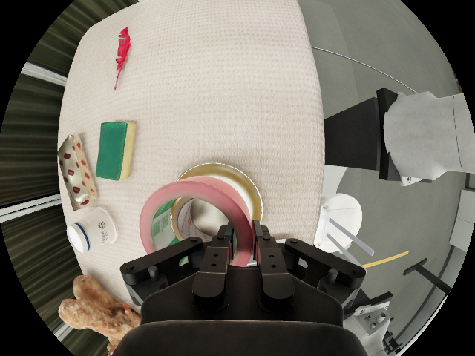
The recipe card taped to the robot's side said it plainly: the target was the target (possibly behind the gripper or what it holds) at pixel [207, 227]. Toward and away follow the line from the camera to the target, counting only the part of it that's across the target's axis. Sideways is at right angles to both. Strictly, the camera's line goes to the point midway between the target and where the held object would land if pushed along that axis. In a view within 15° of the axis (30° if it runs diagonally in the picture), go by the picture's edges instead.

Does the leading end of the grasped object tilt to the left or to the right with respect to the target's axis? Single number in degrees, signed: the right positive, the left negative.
0
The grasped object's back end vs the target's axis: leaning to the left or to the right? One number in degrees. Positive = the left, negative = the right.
0
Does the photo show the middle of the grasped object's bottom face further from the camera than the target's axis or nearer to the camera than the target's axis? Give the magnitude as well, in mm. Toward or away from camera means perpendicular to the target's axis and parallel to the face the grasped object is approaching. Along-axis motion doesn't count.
11 mm nearer
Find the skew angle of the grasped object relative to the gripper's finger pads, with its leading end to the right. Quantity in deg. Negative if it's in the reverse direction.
0
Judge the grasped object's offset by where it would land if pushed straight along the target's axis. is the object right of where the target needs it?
no
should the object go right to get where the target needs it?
yes
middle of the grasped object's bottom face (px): (202, 223)
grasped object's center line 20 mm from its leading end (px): (198, 230)
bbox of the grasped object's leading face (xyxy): [160, 175, 250, 262]
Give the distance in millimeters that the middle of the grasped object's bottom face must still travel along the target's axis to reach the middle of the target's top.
Can't tell exactly from this far: probably 13 to 35 mm. A closer look would help.
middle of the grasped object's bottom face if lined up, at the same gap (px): (203, 234)
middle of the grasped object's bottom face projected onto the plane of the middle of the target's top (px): (206, 217)
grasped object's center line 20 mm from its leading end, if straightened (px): (197, 230)
